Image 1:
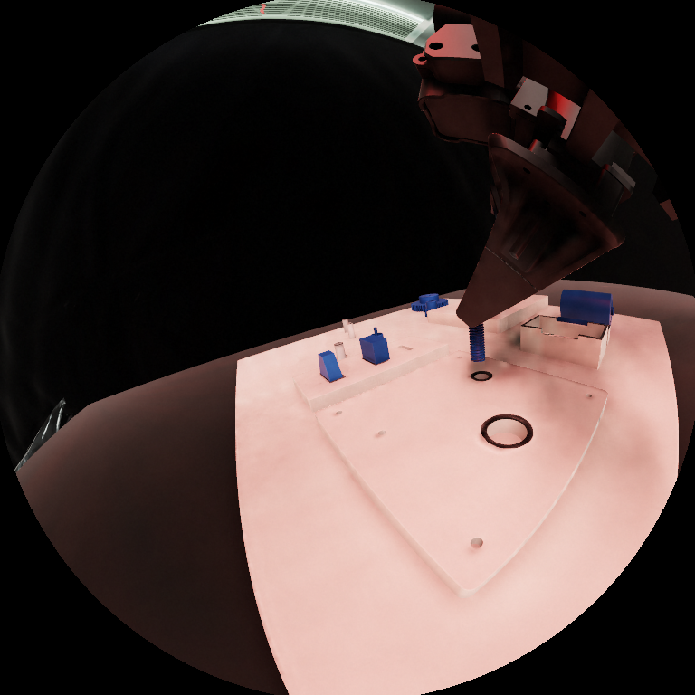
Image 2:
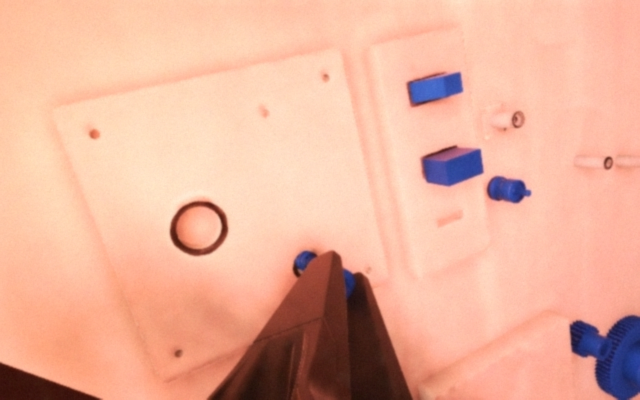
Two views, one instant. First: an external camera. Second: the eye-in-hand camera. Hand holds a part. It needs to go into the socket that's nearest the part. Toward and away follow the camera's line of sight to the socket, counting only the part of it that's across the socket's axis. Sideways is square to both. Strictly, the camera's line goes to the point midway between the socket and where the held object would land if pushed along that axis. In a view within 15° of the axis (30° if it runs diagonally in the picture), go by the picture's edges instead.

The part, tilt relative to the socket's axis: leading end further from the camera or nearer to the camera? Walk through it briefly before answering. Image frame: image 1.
Leading end at (477,359)
10 mm back along its center line: (477,340)
If it were straight, that would be at (477,341)
The difference has a component of 0.7 px further from the camera
At about 0.65 px/mm, that's 0.7 / 0.65 = 1.1 mm
Its tail end leans asin(1.1 / 10) = 6° that way, so its leading end points nearer to the camera
=> nearer

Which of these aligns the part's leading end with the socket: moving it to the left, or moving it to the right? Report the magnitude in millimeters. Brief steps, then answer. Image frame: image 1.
Leading end at (477,359), socket at (481,375)
Gap along the axis ≈ 14.0 mm
Pushed straight in, it lands at (477,384)
Its miss has a component of 3.6 px to the left
Scale that way ≈ 1.76 px/mm
Offset = 3.6 / 1.76 = 2.0 mm
=> 2.0 mm right

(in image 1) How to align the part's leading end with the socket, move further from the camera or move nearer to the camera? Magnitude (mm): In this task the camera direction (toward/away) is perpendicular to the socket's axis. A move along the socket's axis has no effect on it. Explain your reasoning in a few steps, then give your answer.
Image 1: leading end at (477,359), socket at (481,375)
Image 2: leading end at (304,259), socket at (306,265)
Let g be the gap along the axis, d the offset away from image 1's camera, and s the offset to the right in image 1
s ≈ -2.1 mm
In image 1 it looks 8.1 mm out along the axis: 0.9 g + 0.45 d = 8.1
In image 2 it looks -2.2 mm out along the axis: 0.47 g + 0.88 d + 0.07 s = -2.2
Solving: g = 13.9 mm, d = -9.7 mm
=> 9.7 mm further

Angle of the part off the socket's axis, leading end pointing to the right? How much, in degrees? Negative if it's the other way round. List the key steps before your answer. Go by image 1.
Leading end at (477,359)
10 mm back along its center line: (477,340)
If it were straight, that would be at (477,341)
The difference has a component of 0.2 px to the left
At about 1.94 px/mm, that's 0.2 / 1.94 = 0.1 mm
Its tail end leans asin(0.1 / 10) = 1° that way, so its leading end points to the right
=> 1
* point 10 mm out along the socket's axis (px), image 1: (481,359)
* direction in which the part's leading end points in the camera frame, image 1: [0.16, 0.97, 0.19]
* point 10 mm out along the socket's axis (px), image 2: (315,273)
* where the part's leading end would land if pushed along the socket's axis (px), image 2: (292,250)
